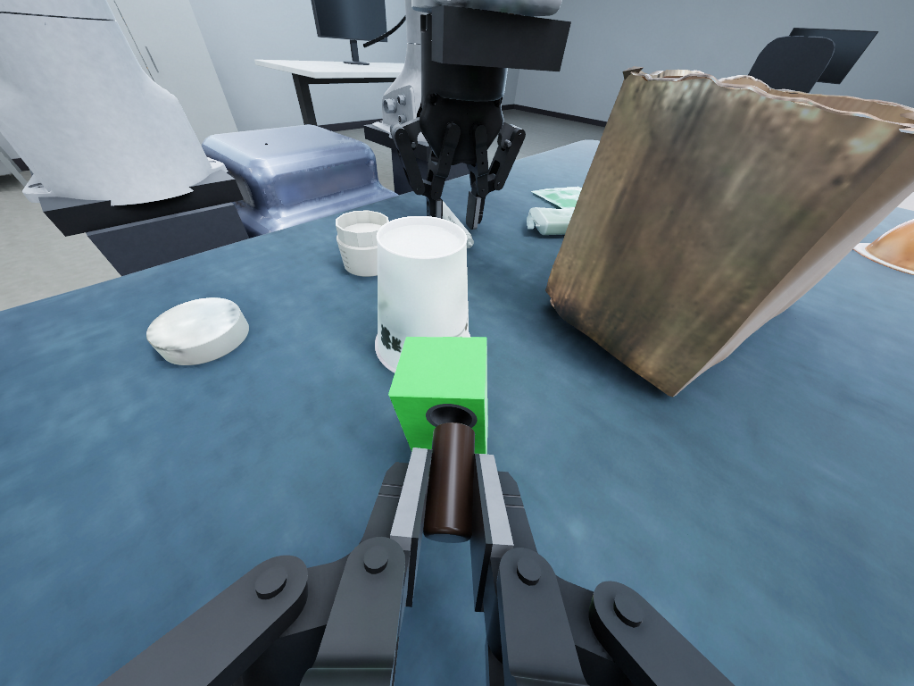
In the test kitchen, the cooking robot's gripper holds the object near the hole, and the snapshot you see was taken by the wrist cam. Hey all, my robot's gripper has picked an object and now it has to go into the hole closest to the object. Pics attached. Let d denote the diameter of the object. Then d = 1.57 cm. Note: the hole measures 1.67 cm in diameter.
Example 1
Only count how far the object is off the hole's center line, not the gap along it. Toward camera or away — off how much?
1.9 mm toward the camera.
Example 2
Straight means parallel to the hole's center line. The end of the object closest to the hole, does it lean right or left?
It leans left.
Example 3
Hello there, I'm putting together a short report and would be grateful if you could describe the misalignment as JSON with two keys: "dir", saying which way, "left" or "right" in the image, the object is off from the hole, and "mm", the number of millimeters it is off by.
{"dir": "right", "mm": 1.7}
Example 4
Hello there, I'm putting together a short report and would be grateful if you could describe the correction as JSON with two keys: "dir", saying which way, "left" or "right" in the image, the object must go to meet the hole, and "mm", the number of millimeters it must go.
{"dir": "left", "mm": 1.7}
